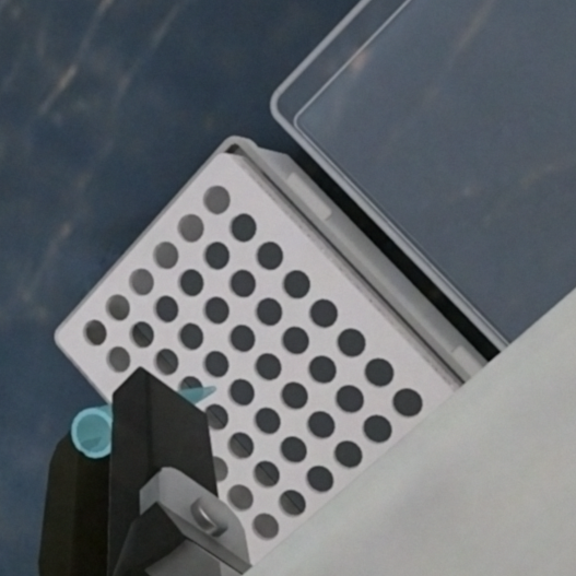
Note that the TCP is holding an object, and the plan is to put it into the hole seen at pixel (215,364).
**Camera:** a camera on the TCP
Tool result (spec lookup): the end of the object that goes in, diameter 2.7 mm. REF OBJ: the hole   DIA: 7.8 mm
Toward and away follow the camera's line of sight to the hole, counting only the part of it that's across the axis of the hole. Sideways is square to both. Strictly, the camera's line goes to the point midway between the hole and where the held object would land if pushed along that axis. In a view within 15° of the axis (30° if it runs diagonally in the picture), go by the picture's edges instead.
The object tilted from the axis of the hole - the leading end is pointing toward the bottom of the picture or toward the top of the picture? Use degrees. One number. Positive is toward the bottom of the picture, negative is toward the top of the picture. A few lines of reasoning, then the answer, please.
Leading end at (213, 388)
50 mm back along its center line: (134, 417)
If it were straight, that would be at (131, 427)
The difference has a component of 8.0 px toward the top of the picture
At about 4.83 px/mm, that's 8.0 / 4.83 = 1.7 mm
Its back end leans asin(1.7 / 50) = 2° that way, so its leading end points toward the bottom of the picture
=> 2

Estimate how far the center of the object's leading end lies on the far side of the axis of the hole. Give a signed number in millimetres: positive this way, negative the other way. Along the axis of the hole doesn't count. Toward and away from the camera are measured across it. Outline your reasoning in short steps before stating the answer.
Leading end at (213, 388), hole at (215, 364)
Gap along the axis ≈ 19.7 mm
Pushed straight in, it lands at (238, 377)
Its miss has a component of 16.1 px nearer to the camera
Scale that way ≈ 3.4 px/mm
Offset = 16.1 / 3.4 = 4.7 mm
=> -4.7

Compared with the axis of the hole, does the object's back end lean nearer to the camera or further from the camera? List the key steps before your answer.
If it were straight, the object would be seen about 22° from end-on
It's seen about 20° from end-on
Its back end leans 22 - 20 = 2° nearer to the camera, so its leading end points further from the camera
=> nearer

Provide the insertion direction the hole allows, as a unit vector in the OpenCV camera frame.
[0.39, -0.14, 0.91]

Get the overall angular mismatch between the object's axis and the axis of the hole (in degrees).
3
